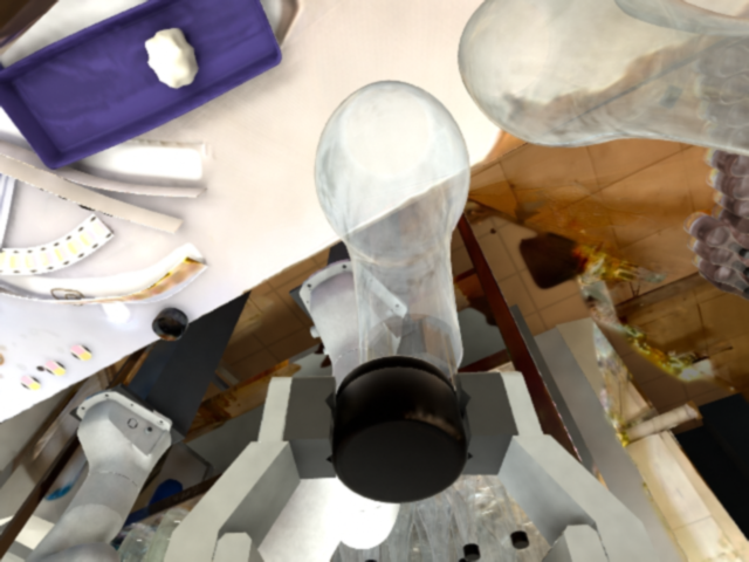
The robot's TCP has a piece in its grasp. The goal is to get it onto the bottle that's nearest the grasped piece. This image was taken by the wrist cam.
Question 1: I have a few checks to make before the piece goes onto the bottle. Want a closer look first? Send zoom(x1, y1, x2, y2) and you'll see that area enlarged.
zoom(310, 280, 540, 510)
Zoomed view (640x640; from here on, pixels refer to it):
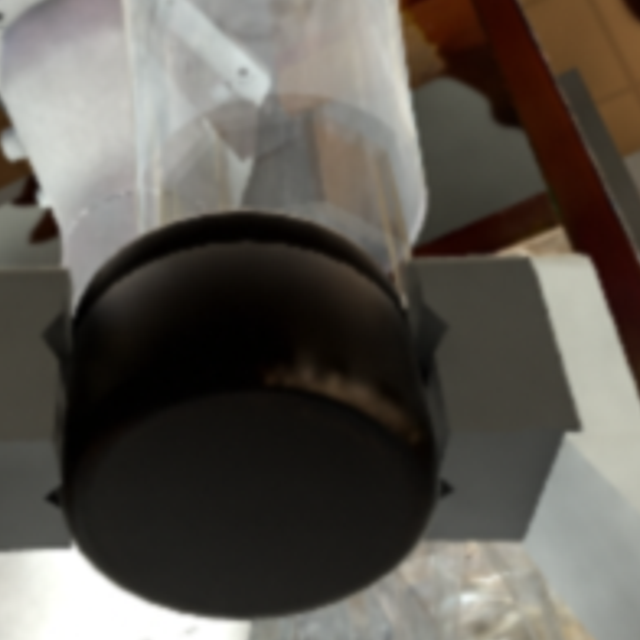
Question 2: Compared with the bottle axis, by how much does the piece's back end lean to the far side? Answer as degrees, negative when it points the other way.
-3
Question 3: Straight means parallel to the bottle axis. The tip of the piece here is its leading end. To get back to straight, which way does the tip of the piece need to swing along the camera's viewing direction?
Toward the camera
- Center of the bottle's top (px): [289, 300]
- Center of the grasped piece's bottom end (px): [238, 341]
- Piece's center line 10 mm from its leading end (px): [244, 429]
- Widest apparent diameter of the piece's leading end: 336 px
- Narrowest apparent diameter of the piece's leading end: 250 px
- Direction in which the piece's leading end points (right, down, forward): [-0.01, -0.47, 0.88]
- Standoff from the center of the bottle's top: 5 mm
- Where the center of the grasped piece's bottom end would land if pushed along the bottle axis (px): [236, 303]
